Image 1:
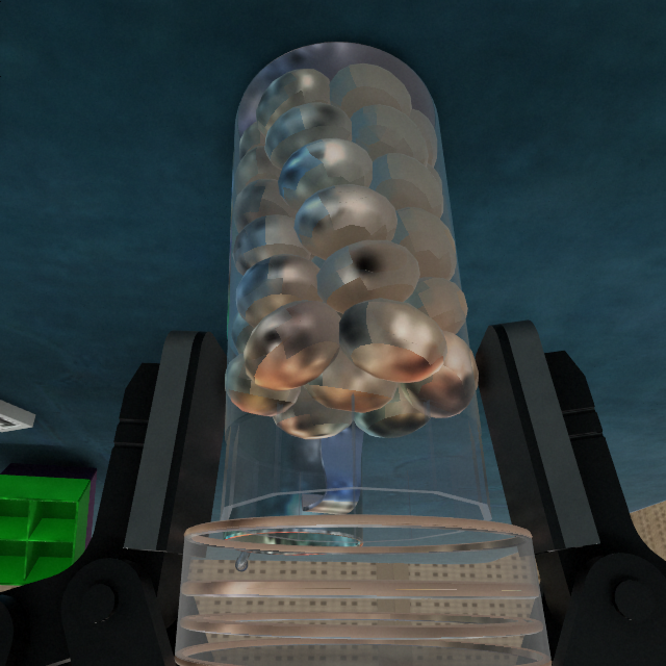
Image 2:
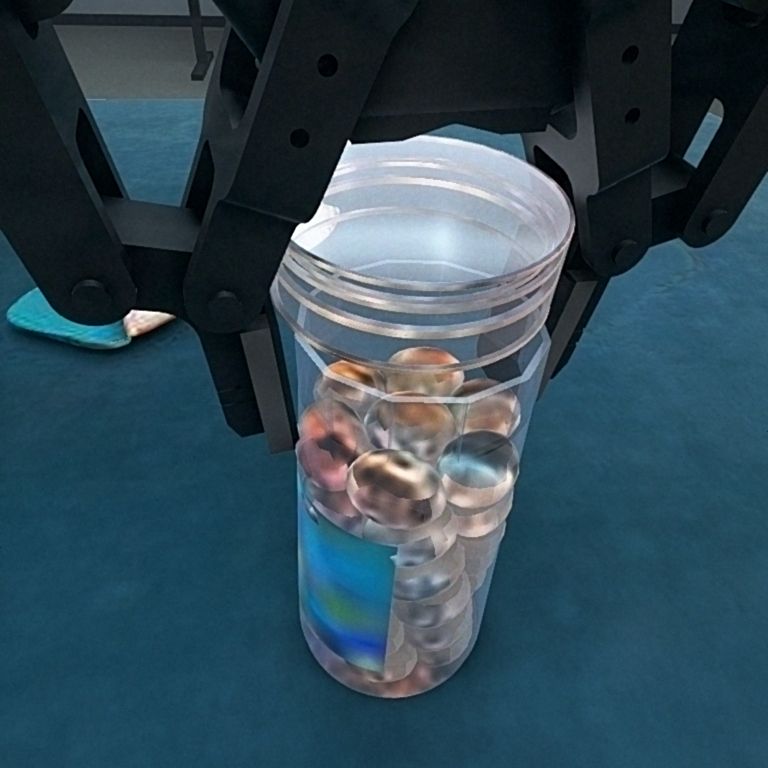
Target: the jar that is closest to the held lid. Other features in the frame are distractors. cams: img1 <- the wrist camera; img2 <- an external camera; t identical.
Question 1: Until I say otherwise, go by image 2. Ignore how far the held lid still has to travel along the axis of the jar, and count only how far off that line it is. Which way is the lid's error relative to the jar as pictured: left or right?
Left
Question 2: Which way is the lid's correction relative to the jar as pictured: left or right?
Right
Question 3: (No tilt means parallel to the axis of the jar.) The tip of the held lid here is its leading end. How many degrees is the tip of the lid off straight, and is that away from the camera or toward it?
5°, away from the camera
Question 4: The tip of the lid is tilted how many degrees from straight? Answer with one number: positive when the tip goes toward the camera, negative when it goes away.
-5°
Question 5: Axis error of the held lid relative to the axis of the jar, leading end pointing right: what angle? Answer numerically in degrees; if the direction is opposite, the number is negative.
-1
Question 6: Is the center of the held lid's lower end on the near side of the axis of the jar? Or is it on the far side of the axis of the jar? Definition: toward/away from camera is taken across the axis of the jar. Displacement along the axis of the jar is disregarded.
Far side
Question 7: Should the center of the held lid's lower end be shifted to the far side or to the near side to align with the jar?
Near side
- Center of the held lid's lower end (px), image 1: (356, 534)
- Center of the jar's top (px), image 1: (355, 520)
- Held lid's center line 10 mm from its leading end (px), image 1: (356, 601)
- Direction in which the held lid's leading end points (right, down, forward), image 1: [0.01, -0.91, 0.41]
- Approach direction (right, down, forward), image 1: [0.00, -0.88, 0.48]
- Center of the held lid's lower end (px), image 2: (410, 280)
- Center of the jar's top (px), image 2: (421, 320)
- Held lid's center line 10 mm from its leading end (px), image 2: (414, 235)
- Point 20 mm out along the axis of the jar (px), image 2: (430, 222)
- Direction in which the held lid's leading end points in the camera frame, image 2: [-0.04, 0.71, 0.70]
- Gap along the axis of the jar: 4 mm
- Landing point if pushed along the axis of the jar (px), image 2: (408, 296)
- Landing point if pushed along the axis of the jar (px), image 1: (355, 510)
